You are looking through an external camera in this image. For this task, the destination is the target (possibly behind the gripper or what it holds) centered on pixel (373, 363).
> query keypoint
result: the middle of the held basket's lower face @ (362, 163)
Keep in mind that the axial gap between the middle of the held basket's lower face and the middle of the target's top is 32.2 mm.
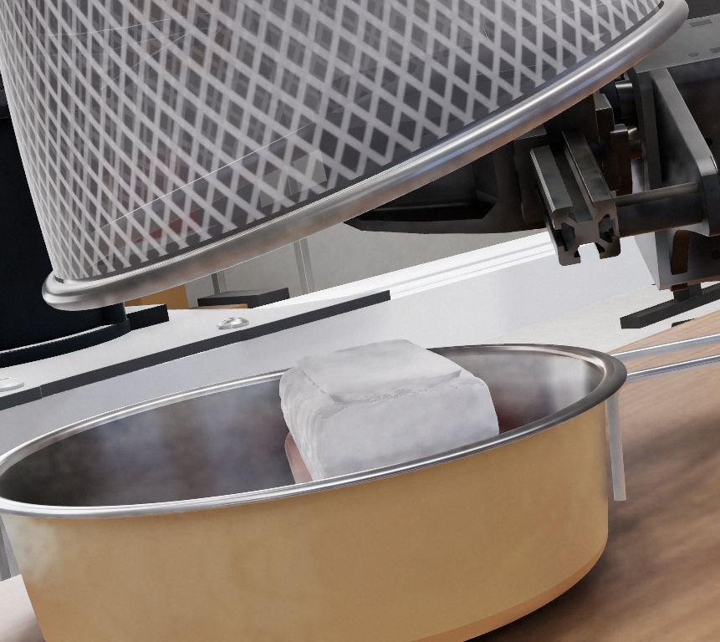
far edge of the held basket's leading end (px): (348, 134)
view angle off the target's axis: 81°
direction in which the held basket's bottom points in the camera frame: [0.41, 0.89, 0.21]
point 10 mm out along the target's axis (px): (362, 303)
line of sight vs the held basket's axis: 84°
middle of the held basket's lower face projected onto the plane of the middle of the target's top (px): (395, 355)
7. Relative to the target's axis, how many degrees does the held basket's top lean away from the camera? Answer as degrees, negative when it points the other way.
-6
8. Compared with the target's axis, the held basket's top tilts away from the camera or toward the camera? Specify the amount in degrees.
toward, 6°
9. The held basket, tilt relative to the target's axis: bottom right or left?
right
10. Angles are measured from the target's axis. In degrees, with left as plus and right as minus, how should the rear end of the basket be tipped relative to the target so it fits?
-15°
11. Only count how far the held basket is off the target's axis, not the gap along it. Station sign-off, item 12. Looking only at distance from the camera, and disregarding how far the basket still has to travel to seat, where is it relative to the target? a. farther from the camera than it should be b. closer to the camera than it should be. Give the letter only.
a
